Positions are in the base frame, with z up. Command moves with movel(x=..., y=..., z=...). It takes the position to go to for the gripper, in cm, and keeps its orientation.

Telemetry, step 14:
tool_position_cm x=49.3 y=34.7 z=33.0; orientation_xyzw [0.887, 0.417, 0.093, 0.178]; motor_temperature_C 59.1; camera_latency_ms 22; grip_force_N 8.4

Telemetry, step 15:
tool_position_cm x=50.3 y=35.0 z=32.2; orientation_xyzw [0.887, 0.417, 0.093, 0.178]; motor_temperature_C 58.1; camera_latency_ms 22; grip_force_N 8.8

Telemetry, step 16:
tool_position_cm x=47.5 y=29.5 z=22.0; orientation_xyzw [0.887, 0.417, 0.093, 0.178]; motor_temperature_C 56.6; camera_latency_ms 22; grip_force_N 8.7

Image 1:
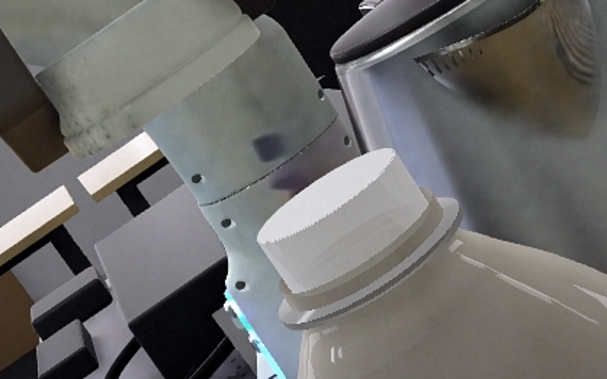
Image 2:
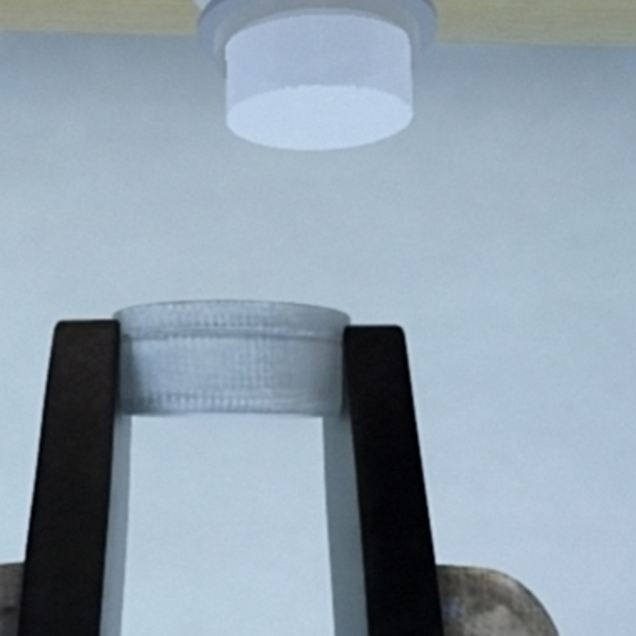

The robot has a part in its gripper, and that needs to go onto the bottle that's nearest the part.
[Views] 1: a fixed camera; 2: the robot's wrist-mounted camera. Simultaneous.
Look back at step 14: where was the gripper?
x=49.3 y=34.7 z=33.0
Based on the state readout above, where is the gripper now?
x=47.5 y=29.5 z=22.0
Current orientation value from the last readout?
[0.887, 0.417, 0.093, 0.178]
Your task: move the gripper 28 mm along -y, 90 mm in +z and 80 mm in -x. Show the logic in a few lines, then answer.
Now at x=47.5 y=29.5 z=22.0
Move by x=-8.0 y=-2.8 z=9.0
x: 47.5 - 8.0 = 39.5
y: 29.5 - 2.8 = 26.7
z: 22.0 + 9.0 = 31.0
Answer: movel(x=39.5, y=26.7, z=31.0)
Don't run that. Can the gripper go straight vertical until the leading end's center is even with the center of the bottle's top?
movel(x=47.5, y=29.5, z=19.7)
